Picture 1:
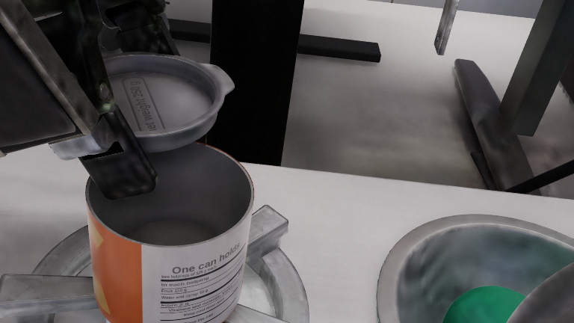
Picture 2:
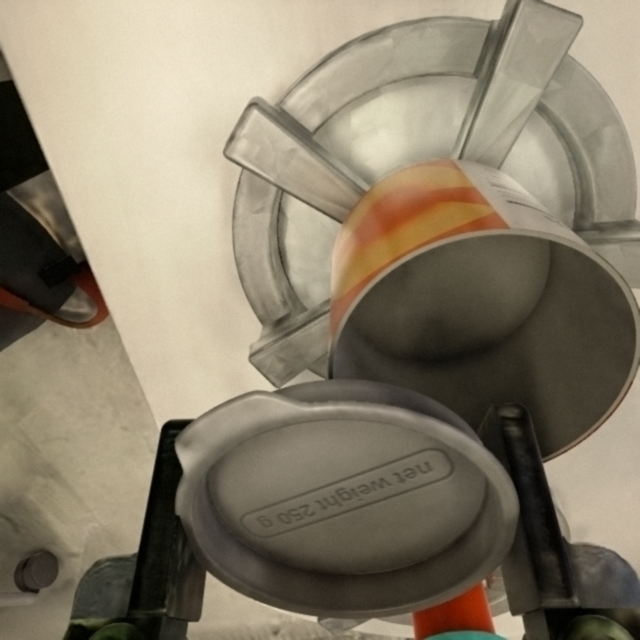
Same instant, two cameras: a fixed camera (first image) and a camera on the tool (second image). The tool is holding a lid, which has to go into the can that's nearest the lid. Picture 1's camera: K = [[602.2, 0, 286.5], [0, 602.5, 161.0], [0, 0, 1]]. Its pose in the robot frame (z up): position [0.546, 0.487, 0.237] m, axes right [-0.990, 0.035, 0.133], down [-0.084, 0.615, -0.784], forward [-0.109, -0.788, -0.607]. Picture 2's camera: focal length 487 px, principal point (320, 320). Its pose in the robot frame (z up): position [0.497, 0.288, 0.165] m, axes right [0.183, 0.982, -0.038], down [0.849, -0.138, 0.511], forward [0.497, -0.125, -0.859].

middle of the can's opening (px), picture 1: (172, 188)
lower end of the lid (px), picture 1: (143, 109)
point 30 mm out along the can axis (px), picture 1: (173, 125)
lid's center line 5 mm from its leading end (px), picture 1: (143, 99)
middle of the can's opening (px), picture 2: (479, 372)
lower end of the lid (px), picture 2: (344, 490)
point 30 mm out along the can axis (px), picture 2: (525, 486)
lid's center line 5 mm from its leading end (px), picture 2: (344, 511)
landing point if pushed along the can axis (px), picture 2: (344, 441)
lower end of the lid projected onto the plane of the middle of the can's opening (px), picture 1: (144, 137)

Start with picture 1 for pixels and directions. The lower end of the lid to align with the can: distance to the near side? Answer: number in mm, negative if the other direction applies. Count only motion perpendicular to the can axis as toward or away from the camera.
33.2

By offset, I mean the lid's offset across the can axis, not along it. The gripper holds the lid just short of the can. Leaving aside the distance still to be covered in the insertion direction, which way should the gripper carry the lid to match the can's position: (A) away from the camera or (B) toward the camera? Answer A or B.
B

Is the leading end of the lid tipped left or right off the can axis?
right

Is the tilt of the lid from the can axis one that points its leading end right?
yes

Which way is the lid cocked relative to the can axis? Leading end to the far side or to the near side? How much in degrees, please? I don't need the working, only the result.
near side, 1°

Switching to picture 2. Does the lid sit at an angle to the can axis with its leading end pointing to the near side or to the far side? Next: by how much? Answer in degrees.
near side, 2°
